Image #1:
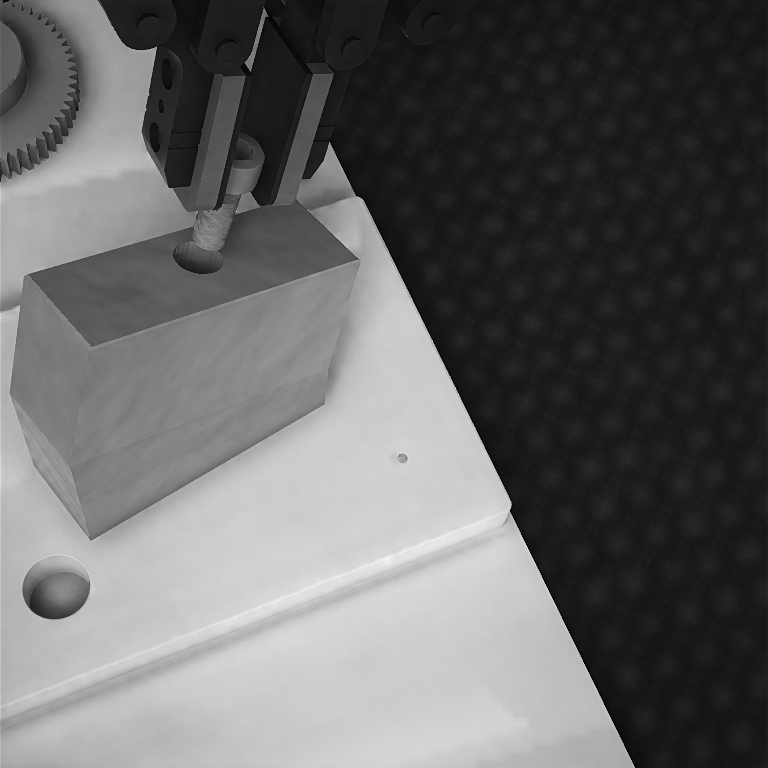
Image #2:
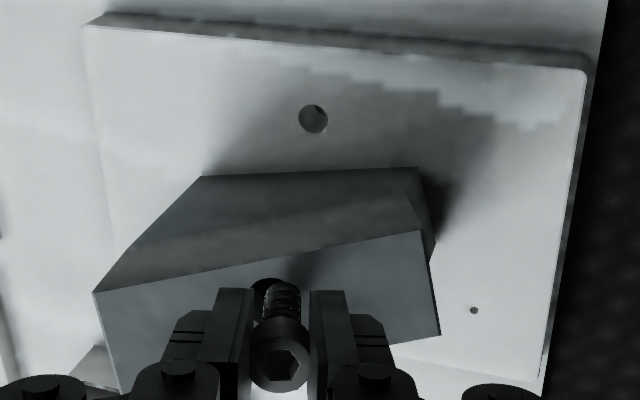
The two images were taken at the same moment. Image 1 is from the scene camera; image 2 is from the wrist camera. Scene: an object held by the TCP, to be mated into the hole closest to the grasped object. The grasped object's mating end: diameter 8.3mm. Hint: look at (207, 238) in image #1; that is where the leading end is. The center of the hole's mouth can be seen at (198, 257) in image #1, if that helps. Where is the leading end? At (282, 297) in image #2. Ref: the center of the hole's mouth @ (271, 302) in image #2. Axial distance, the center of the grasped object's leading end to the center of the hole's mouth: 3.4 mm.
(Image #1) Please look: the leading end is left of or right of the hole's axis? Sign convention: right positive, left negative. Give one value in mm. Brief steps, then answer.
Leading end at (207, 238), hole at (198, 257)
Gap along the axis ≈ 3.4 mm
Pushed straight in, it lands at (205, 249)
Its miss has a component of 5.1 px right
Scale that way ≈ 4.3 px/mm
Offset = 5.1 / 4.3 = 1.2 mm
=> 1.2
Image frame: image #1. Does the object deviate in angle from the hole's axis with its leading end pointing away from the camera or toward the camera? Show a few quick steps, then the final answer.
If it were straight, the object would be seen about 53° from end-on
It's seen about 47° from end-on
Its rear end leans 53 - 47 = 6° toward the camera, so its leading end points away from the camera
=> Away
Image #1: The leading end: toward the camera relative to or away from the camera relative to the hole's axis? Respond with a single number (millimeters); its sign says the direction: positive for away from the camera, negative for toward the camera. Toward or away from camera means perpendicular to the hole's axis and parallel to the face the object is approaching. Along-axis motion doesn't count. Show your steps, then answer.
Image #1: leading end at (207, 238), hole at (198, 257)
Image #2: leading end at (282, 297), hole at (271, 302)
Let g be the gap along the axis, d the offset away from image #1's camera, and s the offset to the right in image #1
s ≈ 1.2 mm
In image #1 it looks 4.8 mm out along the axis: 0.79 g + 0.61 d = 4.8
In image #2 it looks -1.5 mm out along the axis: 0.36 g - 0.86 d + 0.36 s = -1.5
Solving: g = 3.3 mm, d = 3.6 mm
=> 3.6
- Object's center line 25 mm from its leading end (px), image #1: (233, 160)
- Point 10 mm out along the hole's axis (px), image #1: (205, 223)
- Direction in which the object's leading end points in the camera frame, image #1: [-0.31, 0.63, 0.71]
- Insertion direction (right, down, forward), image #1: [-0.24, 0.72, 0.65]
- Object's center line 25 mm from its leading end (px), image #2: (279, 356)
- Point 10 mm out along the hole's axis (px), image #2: (268, 318)
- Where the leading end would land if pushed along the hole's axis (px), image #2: (283, 292)
